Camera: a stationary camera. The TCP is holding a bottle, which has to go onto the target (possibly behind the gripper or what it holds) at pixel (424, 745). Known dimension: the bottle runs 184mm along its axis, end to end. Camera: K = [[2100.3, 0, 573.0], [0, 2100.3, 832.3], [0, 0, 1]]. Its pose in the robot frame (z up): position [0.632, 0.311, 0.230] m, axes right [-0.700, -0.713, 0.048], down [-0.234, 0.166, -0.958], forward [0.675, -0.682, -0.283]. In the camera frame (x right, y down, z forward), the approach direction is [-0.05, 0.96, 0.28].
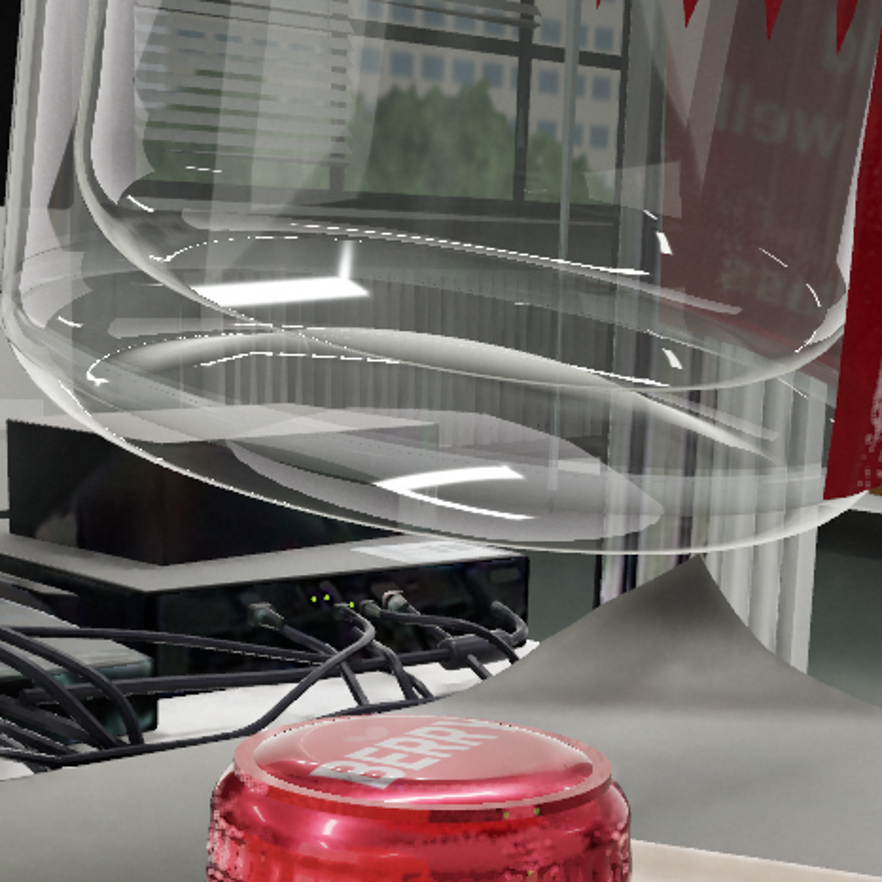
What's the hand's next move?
Swing the bottle's rear end 6 deg to the left and 9 deg further from the camera, pivoting on its lower end. Shift the bottle 0.9 mm to the left and 4.9 mm further from the camera. Then guide it straight on.
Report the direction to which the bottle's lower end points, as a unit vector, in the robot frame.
[0.19, -0.02, -0.98]
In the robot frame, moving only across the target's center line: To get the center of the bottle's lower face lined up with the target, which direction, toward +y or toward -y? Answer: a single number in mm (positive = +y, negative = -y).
-2.6
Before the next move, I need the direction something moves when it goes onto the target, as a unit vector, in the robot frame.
[0.00, 0.00, -1.00]
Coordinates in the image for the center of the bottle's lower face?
(447, 430)
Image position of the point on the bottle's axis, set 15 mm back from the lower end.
(484, 177)
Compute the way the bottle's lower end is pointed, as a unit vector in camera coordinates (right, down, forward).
[-0.17, 0.89, 0.42]
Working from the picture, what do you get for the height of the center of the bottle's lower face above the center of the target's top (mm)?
21.0 mm
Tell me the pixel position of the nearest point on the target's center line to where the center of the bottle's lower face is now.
(433, 421)
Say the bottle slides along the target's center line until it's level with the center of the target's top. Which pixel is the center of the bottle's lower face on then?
(437, 764)
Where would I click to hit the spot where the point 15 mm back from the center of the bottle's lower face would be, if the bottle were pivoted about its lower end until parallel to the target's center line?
(455, 172)
